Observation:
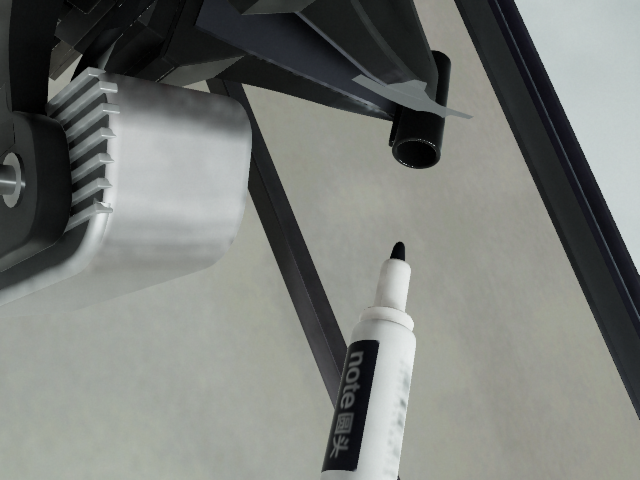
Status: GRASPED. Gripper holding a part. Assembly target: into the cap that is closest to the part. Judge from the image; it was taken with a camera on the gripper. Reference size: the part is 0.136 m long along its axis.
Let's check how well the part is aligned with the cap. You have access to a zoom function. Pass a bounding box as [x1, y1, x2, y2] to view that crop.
[230, 0, 600, 370]
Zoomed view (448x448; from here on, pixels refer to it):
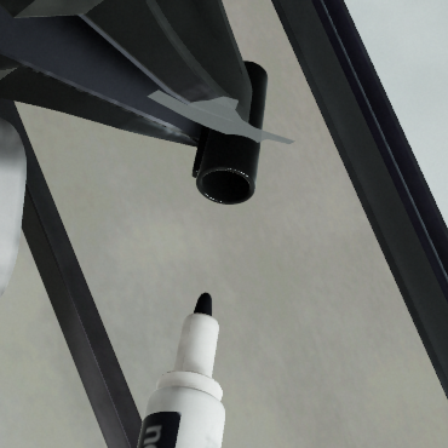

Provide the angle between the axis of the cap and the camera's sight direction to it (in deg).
53°

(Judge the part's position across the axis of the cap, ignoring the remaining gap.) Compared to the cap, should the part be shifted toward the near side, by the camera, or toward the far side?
Toward the far side, 8 mm.

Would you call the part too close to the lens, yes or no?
Yes

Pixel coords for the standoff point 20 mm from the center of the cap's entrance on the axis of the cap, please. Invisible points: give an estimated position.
[211, 256]

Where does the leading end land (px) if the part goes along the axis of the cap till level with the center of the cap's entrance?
[230, 165]

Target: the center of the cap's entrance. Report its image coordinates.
[225, 187]

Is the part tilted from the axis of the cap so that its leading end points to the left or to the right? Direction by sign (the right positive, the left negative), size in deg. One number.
0

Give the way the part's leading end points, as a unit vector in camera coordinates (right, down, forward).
[0.21, -0.80, 0.57]

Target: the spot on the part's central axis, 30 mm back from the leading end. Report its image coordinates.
[183, 421]

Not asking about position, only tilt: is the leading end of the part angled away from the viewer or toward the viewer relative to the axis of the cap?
away

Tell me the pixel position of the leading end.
[206, 293]

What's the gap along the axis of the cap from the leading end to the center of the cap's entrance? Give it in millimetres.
34 mm
